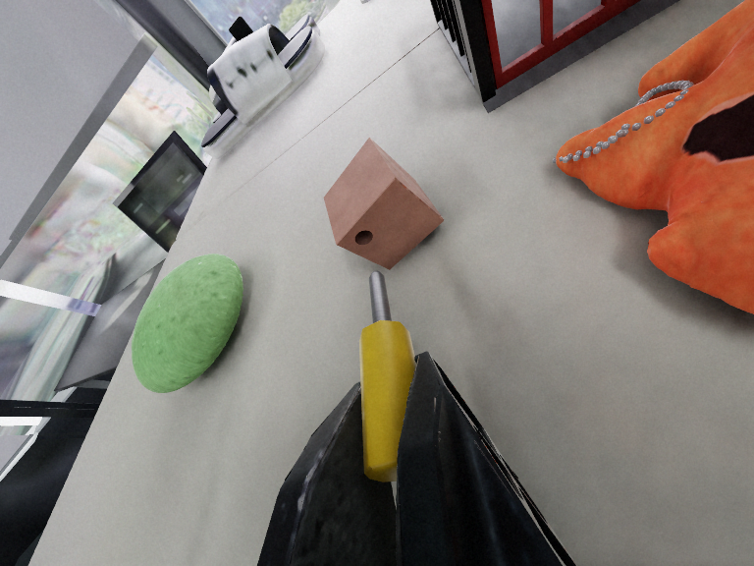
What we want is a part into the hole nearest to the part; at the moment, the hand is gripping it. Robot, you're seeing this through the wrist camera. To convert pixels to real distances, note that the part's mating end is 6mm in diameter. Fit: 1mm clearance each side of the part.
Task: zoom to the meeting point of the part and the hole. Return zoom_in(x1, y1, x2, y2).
zoom_in(290, 210, 430, 350)
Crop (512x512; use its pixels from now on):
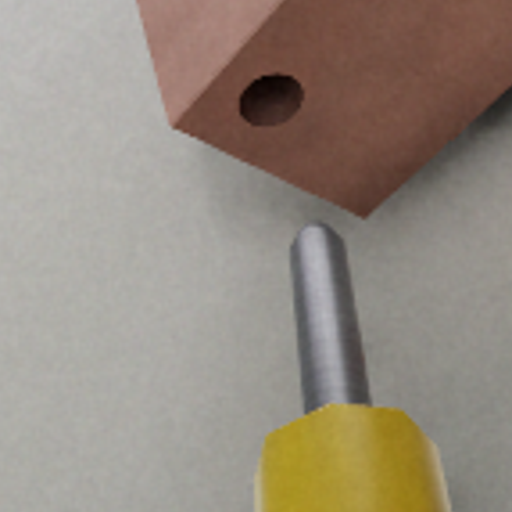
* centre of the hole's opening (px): (271, 101)
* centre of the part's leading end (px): (315, 234)
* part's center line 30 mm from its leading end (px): (346, 473)
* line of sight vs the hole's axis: 42°
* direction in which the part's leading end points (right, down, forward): [-0.08, -0.66, 0.74]
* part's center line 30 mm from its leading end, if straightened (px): (411, 493)
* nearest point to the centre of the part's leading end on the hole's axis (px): (320, 232)
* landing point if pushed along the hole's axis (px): (266, 102)

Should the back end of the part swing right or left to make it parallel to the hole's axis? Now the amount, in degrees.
right, 8°

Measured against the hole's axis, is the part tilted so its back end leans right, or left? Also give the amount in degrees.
left, 8°

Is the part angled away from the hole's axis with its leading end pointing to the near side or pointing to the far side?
far side

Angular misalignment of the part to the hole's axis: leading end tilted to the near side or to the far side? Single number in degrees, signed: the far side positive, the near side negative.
12
